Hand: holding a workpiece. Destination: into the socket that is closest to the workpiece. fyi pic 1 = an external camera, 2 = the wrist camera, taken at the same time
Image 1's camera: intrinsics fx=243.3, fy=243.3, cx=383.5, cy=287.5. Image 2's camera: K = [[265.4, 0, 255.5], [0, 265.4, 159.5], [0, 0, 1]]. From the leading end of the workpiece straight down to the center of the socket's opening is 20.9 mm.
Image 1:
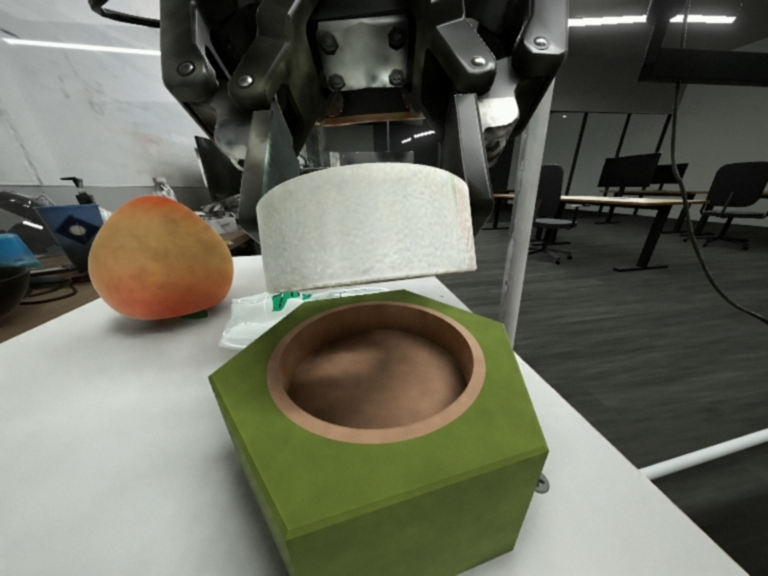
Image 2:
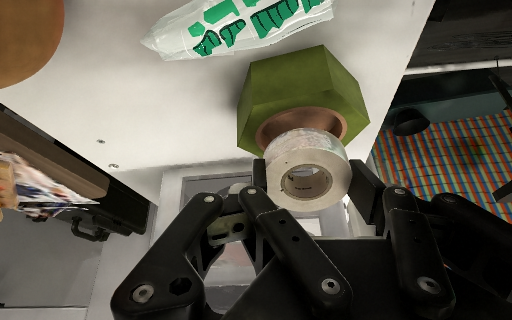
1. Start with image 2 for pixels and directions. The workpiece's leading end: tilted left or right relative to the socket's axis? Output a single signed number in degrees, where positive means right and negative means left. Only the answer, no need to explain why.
+1
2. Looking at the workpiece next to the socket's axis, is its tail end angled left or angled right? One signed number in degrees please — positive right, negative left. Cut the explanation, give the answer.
-1
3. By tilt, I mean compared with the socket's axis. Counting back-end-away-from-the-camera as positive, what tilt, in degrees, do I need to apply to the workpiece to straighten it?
22 degrees
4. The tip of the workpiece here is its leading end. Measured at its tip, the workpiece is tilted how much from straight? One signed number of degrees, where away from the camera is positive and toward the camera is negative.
+22°
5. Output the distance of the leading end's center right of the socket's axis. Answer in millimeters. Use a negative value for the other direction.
-0.3
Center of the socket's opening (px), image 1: (377, 345)
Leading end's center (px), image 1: (373, 282)
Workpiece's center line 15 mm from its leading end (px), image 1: (367, 229)
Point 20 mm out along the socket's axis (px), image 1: (374, 285)
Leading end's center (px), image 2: (303, 162)
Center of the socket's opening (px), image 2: (300, 136)
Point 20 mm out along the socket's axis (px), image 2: (304, 161)
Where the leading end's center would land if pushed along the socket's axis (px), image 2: (299, 135)
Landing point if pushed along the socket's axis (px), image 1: (375, 344)
